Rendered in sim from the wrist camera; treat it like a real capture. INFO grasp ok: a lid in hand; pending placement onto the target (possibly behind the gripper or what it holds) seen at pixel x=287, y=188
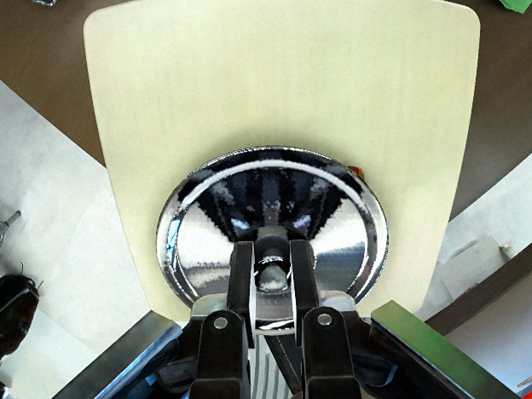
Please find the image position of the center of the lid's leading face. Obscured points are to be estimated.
(265, 252)
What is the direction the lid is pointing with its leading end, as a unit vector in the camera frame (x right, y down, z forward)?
[-0.04, -0.59, 0.81]
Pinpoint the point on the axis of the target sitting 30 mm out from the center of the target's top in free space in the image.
(291, 229)
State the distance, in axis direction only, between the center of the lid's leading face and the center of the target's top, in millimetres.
4 mm
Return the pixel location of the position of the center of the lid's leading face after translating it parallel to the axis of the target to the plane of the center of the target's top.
(266, 246)
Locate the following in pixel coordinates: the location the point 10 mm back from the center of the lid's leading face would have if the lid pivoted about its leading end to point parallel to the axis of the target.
(265, 267)
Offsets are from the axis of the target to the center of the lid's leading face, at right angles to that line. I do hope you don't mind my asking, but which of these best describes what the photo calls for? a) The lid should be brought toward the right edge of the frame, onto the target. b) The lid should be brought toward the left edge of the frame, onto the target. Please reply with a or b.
a
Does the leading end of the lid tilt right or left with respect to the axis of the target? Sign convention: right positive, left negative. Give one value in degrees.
-1
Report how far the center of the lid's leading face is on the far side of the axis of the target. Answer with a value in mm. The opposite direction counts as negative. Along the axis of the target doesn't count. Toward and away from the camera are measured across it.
+27
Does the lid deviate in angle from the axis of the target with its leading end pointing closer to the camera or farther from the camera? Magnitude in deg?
Closer, 1°
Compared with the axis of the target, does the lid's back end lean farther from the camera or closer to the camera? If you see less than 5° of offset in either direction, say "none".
none
